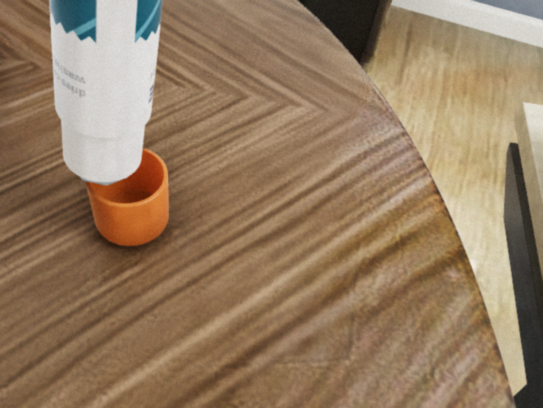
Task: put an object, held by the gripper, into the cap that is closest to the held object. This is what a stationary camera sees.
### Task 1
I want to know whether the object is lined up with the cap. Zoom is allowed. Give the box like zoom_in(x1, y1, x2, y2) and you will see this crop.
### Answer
zoom_in(0, 0, 300, 300)
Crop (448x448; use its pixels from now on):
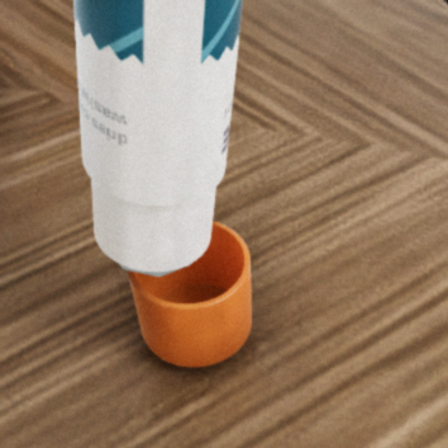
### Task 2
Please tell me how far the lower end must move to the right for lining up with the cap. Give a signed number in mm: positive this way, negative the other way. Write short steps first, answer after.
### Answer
Lower end at (153, 243), cap at (189, 260)
Gap along the axis ≈ 7.7 mm
Pushed straight in, it lands at (157, 267)
Its miss has a component of 32.7 px to the left
Scale that way ≈ 4.73 px/mm
Offset = 32.7 / 4.73 = 6.9 mm
Final answer: 6.9
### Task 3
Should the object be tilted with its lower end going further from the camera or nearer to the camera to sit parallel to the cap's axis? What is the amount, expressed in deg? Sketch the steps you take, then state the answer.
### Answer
If it were straight, the object would be seen about 42° from end-on
It's seen about 44° from end-on
Its upper end leans 44 - 42 = 2° further from the camera, so its lower end points nearer to the camera
Final answer: further, 2°
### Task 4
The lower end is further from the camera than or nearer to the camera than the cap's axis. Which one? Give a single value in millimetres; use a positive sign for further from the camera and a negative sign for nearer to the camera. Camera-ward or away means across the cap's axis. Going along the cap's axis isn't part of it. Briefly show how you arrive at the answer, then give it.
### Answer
Lower end at (153, 243), cap at (189, 260)
Gap along the axis ≈ 7.7 mm
Pushed straight in, it lands at (157, 267)
Its miss has a component of 2.2 px nearer to the camera
Scale that way ≈ 3.48 px/mm
Offset = 2.2 / 3.48 = 0.6 mm
Final answer: -0.6
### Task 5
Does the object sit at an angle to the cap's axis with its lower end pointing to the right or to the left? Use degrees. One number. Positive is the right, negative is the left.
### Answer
-8
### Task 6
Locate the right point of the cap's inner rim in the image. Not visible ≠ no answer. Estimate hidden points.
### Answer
(244, 253)
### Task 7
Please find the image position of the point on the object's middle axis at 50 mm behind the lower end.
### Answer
(158, 35)
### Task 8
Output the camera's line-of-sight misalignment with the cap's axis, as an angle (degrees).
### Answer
41°
